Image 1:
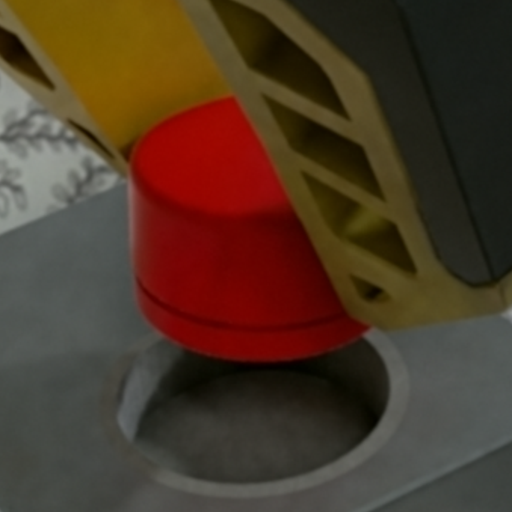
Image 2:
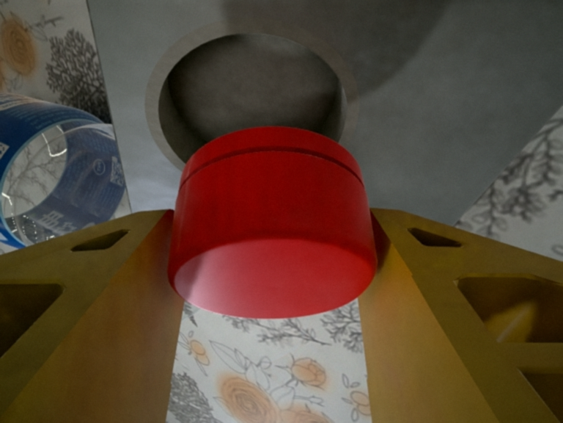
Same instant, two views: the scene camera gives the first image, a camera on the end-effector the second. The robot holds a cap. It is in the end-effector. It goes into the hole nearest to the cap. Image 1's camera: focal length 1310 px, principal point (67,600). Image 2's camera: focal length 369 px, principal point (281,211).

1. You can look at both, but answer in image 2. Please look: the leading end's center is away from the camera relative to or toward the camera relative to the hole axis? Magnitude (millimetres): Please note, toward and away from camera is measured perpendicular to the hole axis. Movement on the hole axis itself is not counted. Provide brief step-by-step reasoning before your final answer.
Image 2: leading end at (272,192), hole at (255,126)
Image 1: leading end at (264,285), hole at (250,390)
Let g be the gap along the axis, d the offset away from image 2's camera, and s the offset to the right in image 2
s ≈ 2.8 mm
In image 2 it looks 10.6 mm out along the axis: 0.62 g + 0.78 d - 0.03 s = 10.6
In image 1 it looks 2.3 mm across the axis (right is positive): 0.79 d - 0.62 s = 2.3
Solving: g = 10.8 mm, d = 5.1 mm
=> away, 5.1 mm
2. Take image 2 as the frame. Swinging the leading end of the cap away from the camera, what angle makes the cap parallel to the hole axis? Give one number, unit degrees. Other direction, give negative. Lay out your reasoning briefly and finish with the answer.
Leading end at (272,192)
10 mm back along its center line: (273,245)
If it were straight, that would be at (273,242)
The difference has a component of 2.9 px away from the camera
At about 3.72 px/mm, that's 2.9 / 3.72 = 0.8 mm
Its rear end leans asin(0.8 / 10) = 5° that way, so its leading end points toward the camera
=> +5
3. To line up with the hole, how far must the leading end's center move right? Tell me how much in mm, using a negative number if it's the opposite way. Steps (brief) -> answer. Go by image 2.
Leading end at (272,192), hole at (255,126)
Gap along the axis ≈ 10.7 mm
Pushed straight in, it lands at (271,148)
Its miss has a component of 15.7 px right
Scale that way ≈ 5.62 px/mm
Offset = 15.7 / 5.62 = 2.8 mm
=> -2.8
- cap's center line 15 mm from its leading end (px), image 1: (266,163)
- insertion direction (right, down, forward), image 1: [0.16, 0.66, 0.74]
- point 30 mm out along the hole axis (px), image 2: (253,283)
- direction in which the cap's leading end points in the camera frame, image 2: [-0.03, -0.83, 0.56]
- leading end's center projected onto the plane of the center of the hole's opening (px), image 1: (268,359)
